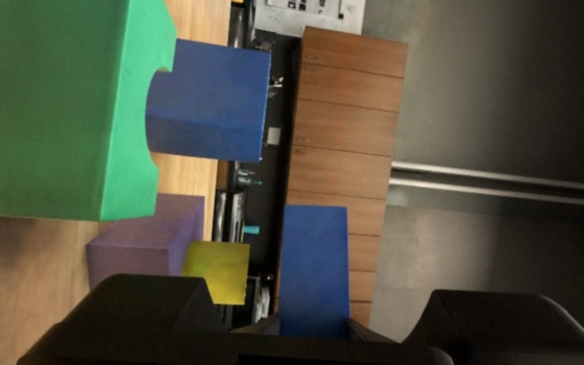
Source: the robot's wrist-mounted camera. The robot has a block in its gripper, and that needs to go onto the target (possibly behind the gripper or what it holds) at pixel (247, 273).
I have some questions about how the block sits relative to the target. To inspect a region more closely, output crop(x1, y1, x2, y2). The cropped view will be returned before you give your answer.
crop(190, 125, 430, 365)
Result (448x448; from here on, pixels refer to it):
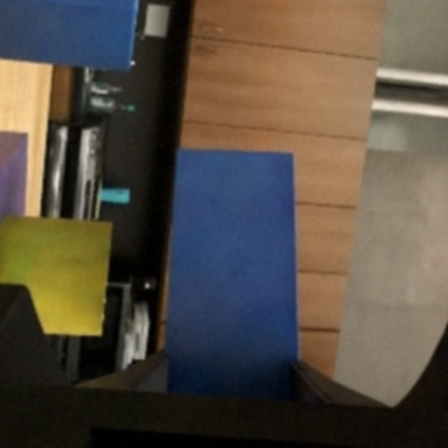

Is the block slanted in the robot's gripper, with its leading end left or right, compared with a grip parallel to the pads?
left

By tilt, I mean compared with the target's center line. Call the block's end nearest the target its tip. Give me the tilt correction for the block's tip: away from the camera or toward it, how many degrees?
Toward the camera, 12.1°

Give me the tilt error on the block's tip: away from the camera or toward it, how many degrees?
Away from the camera, 12.1°
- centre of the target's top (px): (107, 276)
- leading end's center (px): (179, 280)
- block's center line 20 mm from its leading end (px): (236, 282)
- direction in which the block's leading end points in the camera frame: [-1.00, -0.02, 0.08]
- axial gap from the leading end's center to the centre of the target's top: 25.3 mm
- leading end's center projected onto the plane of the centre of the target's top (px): (107, 276)
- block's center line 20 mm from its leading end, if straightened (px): (234, 283)
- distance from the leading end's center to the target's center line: 4.5 mm
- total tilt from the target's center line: 12.1 degrees
